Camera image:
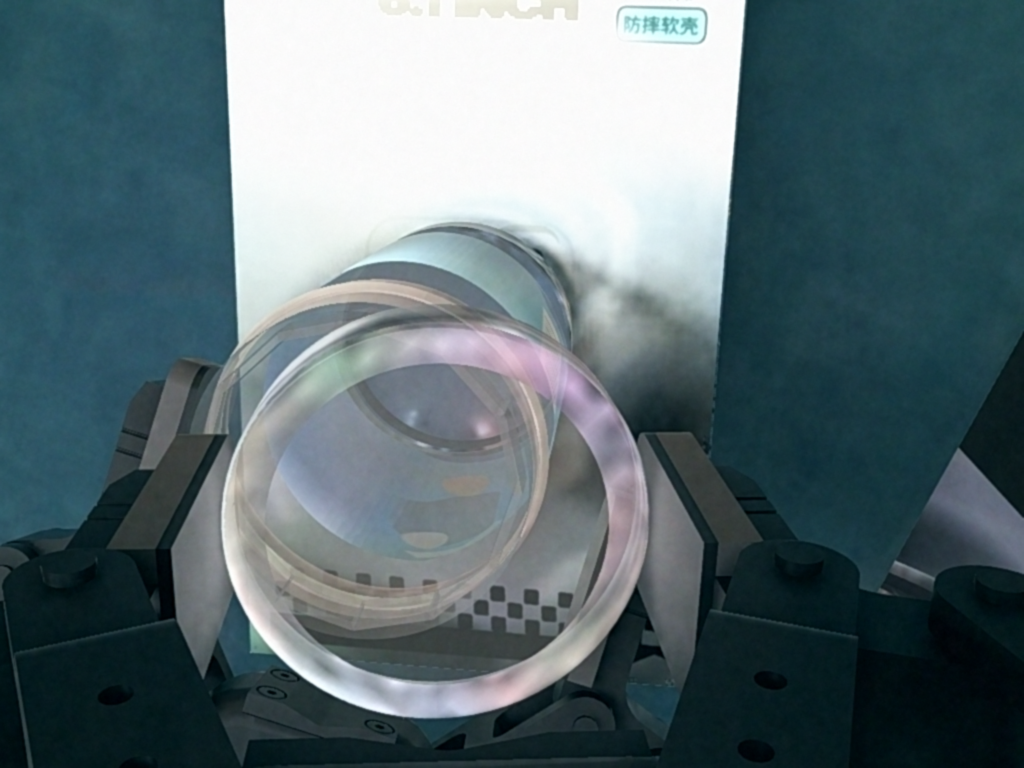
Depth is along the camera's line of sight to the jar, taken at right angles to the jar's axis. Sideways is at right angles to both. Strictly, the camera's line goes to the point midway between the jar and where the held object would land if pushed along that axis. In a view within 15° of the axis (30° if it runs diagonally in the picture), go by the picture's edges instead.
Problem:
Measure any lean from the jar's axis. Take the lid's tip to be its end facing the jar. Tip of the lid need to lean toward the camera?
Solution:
Yes

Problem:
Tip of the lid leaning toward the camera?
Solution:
No

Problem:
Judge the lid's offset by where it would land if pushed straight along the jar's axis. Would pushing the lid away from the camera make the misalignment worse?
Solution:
No

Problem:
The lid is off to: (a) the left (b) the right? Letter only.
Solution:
b

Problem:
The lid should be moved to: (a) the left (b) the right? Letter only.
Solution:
a

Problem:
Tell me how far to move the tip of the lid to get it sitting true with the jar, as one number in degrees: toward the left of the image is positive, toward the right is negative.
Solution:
-8.9°

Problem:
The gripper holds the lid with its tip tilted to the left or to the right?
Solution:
The tip is tilted to the left.
